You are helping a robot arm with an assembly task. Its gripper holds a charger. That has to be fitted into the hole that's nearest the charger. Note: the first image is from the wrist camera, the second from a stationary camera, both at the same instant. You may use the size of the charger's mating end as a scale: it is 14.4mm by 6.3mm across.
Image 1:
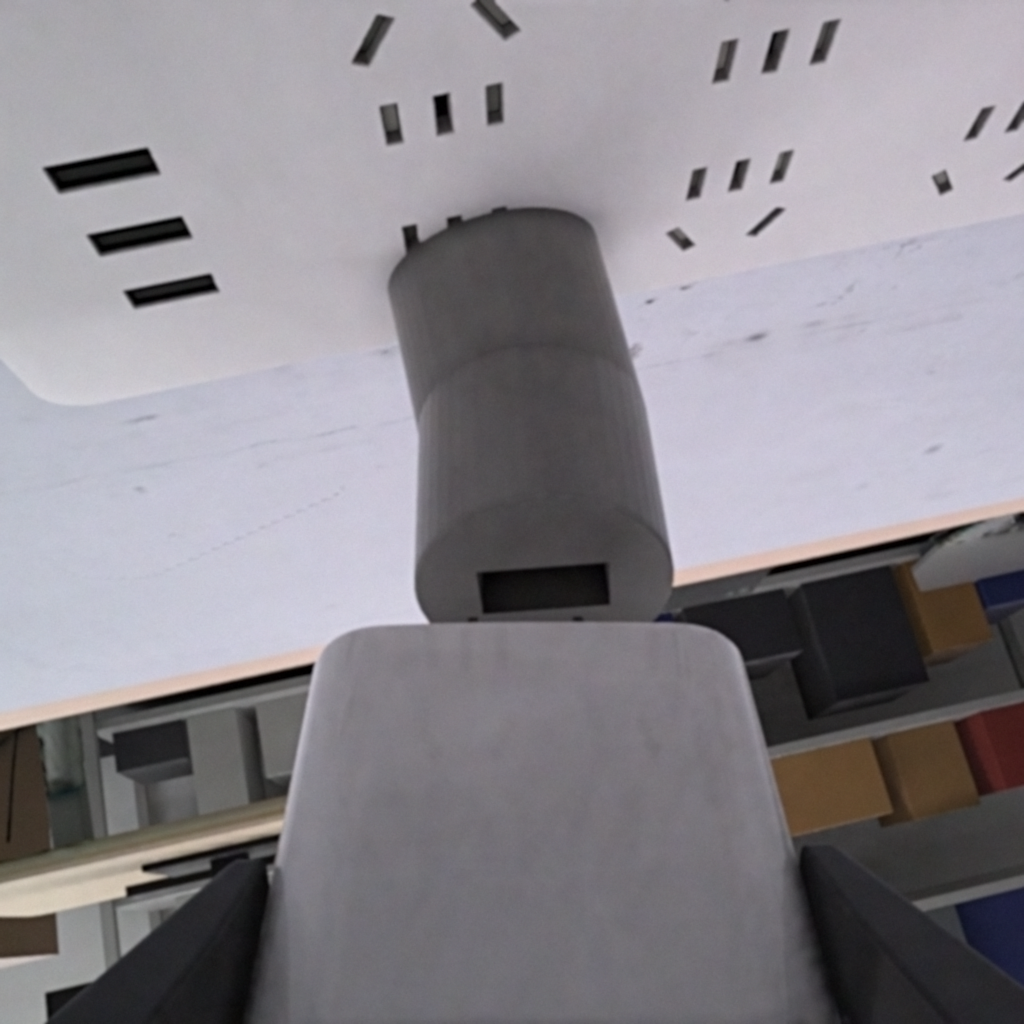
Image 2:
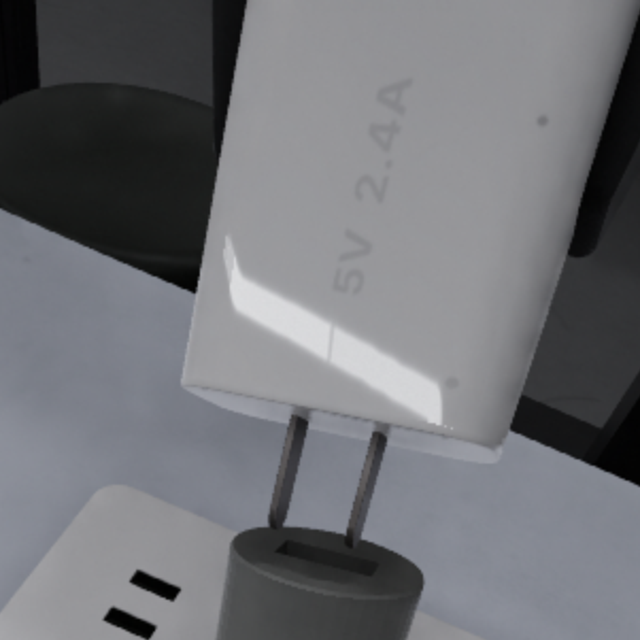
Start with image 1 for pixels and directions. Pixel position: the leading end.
(525, 625)

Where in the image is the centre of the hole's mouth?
(544, 588)

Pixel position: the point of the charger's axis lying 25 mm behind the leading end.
(529, 770)

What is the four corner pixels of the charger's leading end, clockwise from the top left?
(468, 609), (582, 609), (580, 641), (468, 642)

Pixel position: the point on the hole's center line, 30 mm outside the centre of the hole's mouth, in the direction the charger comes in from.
(559, 800)

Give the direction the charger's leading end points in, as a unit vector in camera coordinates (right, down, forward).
[-0.01, -0.55, 0.84]

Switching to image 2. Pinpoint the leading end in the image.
(311, 538)

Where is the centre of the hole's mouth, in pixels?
(327, 557)

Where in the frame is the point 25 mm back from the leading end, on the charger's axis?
(354, 365)

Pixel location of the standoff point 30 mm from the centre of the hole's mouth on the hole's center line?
(375, 352)

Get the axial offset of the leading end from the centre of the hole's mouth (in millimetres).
3.3

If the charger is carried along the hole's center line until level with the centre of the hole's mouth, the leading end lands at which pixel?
(307, 558)

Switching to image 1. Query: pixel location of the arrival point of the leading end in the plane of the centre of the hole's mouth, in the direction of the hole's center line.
(523, 605)

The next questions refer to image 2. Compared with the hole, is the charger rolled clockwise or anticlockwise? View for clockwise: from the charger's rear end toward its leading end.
clockwise

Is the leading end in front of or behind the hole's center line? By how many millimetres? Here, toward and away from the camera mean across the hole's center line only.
2.6 mm in front

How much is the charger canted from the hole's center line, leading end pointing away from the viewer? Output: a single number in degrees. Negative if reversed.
-13

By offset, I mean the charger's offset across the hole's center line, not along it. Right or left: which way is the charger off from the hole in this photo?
It's off to the left.

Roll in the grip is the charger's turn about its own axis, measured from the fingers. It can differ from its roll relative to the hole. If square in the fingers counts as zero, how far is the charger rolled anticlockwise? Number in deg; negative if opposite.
-2

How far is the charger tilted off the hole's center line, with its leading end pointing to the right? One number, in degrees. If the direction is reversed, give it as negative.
-2

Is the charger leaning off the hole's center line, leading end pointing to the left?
yes

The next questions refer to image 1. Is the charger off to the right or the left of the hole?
It's off to the left.
